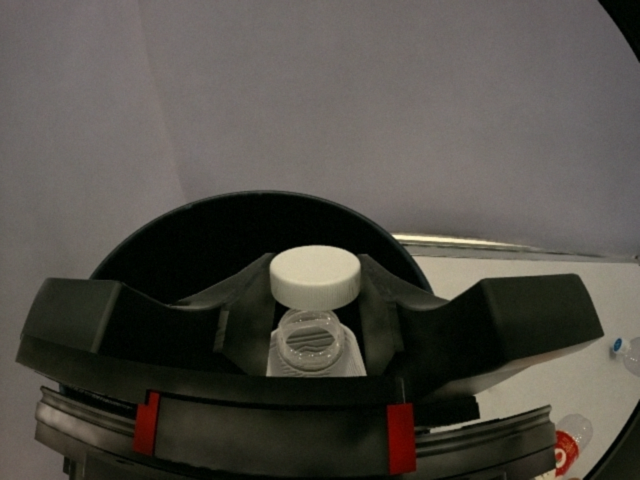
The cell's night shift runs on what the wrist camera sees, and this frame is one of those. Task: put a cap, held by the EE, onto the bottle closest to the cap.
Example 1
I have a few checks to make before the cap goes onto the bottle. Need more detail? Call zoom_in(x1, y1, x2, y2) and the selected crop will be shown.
zoom_in(220, 210, 400, 390)
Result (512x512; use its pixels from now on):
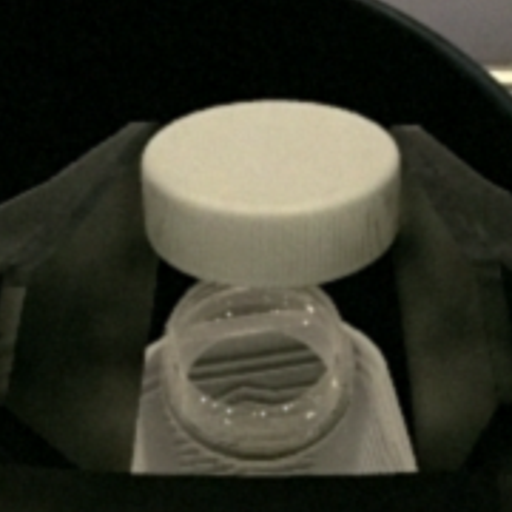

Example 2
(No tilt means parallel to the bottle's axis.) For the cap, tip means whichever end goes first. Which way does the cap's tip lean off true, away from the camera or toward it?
Toward

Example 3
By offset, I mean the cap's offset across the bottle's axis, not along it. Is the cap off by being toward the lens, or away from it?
Toward the lens, 2 mm.

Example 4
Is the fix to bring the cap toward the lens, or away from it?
Away from the lens, 2 mm.
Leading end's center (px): (271, 218)
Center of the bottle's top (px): (254, 335)
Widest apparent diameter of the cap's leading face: 252 px
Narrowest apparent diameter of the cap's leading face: 127 px
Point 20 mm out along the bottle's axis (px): (251, 279)
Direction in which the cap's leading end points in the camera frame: [0.01, 0.93, 0.36]
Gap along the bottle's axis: 4.0 cm
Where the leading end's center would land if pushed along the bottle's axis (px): (275, 342)
